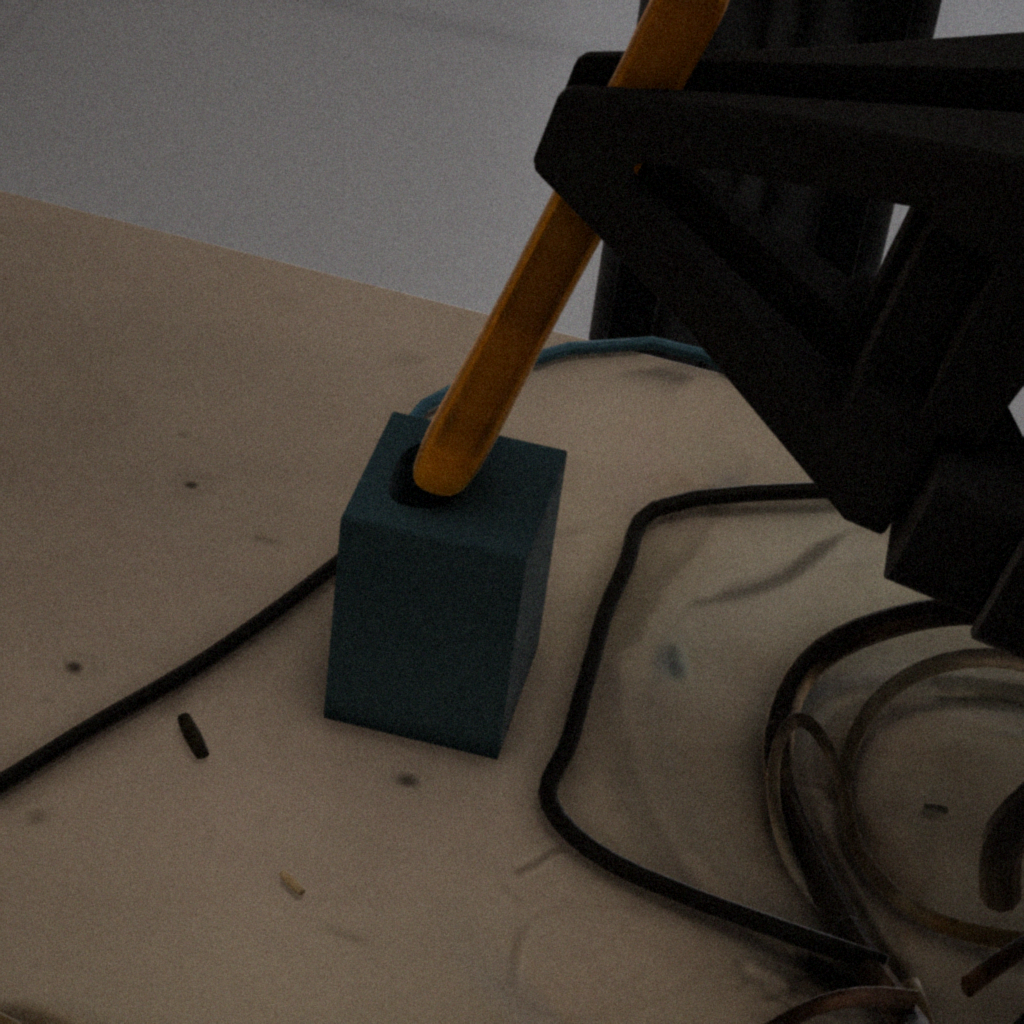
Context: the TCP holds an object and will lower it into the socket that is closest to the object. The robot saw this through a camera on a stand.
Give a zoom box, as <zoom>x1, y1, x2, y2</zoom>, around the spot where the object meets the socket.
<zoom>190, 150, 700, 660</zoom>
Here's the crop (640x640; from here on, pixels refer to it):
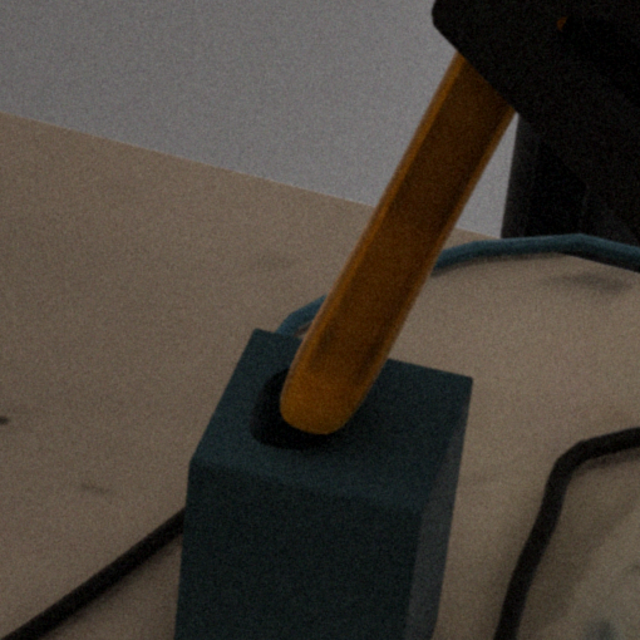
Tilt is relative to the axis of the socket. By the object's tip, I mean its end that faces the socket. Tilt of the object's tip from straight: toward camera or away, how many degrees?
Toward, 2°
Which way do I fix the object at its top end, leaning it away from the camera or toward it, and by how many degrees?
Toward the camera, 2°
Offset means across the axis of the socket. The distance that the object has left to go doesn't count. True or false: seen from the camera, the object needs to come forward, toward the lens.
False
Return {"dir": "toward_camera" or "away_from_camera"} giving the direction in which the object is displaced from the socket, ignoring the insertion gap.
{"dir": "toward_camera"}
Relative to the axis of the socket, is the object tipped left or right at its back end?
right
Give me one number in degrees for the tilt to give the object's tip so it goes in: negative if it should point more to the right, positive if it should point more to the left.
-18°
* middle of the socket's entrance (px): [299, 407]
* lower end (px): [308, 413]
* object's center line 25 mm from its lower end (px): [383, 274]
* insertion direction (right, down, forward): [-0.11, 0.79, 0.60]
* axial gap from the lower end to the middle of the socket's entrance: 1 mm
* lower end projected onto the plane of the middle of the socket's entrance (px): [307, 421]
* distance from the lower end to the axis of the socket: 3 mm
